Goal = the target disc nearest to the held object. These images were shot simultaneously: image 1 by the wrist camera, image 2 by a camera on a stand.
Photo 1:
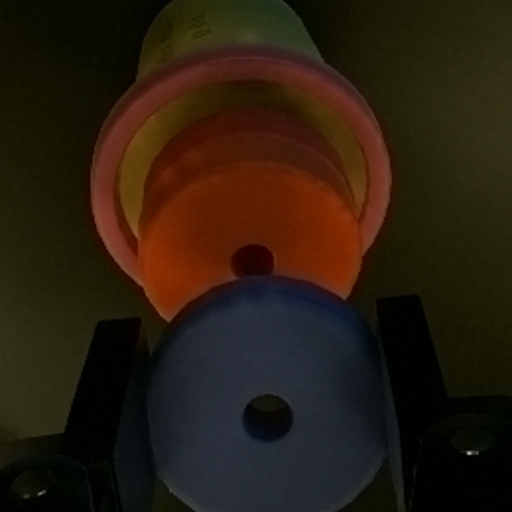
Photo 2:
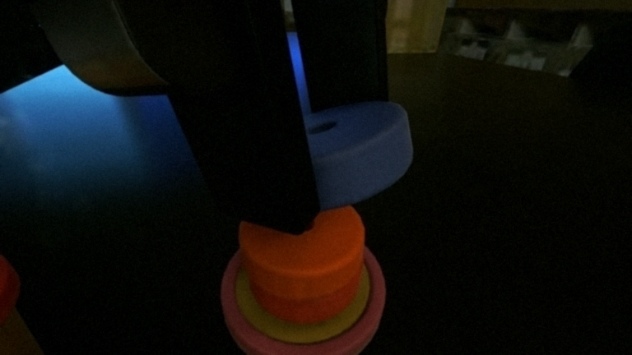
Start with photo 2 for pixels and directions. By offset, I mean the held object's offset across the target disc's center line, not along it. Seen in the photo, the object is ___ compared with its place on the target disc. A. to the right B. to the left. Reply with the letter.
A
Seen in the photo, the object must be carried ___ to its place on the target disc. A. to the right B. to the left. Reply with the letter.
B
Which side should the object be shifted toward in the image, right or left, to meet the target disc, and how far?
Left, 7.6 mm
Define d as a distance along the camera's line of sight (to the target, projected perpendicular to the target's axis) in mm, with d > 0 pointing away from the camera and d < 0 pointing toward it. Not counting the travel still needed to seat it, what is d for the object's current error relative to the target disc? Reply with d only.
-4.5
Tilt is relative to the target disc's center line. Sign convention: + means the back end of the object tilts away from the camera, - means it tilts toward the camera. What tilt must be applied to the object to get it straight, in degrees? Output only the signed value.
-5
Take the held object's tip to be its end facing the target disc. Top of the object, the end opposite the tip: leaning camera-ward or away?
Away
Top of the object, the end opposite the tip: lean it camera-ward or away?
Camera-ward
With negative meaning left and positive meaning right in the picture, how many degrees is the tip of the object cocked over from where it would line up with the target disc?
19°
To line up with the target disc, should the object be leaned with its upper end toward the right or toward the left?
Its upper end should be leaned toward the right.
